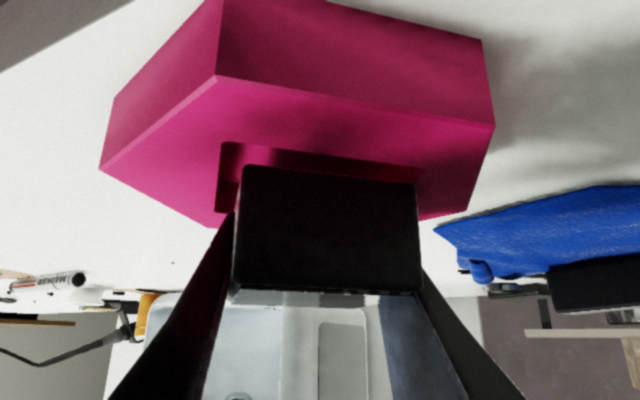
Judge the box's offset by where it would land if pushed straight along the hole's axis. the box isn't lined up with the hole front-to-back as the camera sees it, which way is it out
back, away from the camera
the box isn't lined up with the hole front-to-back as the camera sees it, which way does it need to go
forward, toward the camera
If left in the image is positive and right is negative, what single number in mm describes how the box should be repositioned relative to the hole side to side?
+2.3 mm
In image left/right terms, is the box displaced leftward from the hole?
No
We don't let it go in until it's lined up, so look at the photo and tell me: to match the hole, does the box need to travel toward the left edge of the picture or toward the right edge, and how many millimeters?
Toward the left edge, 2.3 mm
